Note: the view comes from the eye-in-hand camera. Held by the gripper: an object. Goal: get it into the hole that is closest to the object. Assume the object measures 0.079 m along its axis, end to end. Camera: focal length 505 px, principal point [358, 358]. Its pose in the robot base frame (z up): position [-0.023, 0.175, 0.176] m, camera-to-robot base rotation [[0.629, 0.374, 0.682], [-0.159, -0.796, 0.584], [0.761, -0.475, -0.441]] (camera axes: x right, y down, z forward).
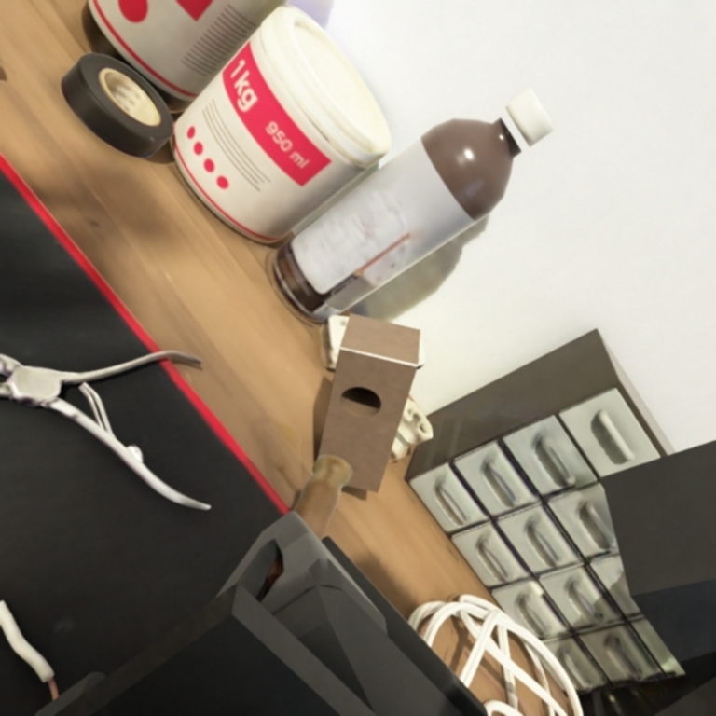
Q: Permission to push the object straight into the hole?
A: No. Tilt the object's tail end 8 degrees to the right and 4 degrees nearer to the camera, pivoting on its leading end. Move the object 5 mm to the right and 7 mm further from the camera. Then push it straight in.
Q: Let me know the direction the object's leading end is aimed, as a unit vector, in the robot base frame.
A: [0.49, 0.86, 0.14]
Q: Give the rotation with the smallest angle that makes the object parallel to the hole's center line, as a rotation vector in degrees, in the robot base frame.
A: [-7, 4, 3]
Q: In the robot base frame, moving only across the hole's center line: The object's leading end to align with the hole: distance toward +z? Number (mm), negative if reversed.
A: -2
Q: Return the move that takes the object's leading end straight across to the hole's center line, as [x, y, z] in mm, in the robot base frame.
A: [7.6, -3.7, -2.3]
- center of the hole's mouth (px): [360, 402]
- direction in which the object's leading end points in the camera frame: [0.28, -0.57, 0.77]
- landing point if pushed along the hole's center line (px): [353, 389]
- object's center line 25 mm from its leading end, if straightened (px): [322, 515]
